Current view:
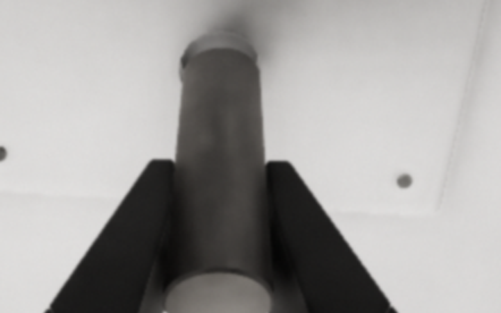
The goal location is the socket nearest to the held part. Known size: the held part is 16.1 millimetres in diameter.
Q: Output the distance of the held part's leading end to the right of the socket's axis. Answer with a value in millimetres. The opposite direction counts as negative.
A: 0.2
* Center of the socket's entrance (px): [220, 69]
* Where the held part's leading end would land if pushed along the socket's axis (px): [221, 70]
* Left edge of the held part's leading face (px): [182, 78]

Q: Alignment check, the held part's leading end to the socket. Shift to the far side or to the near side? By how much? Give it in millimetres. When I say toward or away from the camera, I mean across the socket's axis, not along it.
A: 0.1 mm to the near side
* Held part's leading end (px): [221, 76]

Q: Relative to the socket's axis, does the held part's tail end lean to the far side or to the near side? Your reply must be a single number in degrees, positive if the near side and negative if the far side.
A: -17

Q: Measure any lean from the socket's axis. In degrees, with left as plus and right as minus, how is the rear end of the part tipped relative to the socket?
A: +3°

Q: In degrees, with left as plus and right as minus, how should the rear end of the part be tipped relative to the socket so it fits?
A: -3°
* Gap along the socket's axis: 3.3 mm
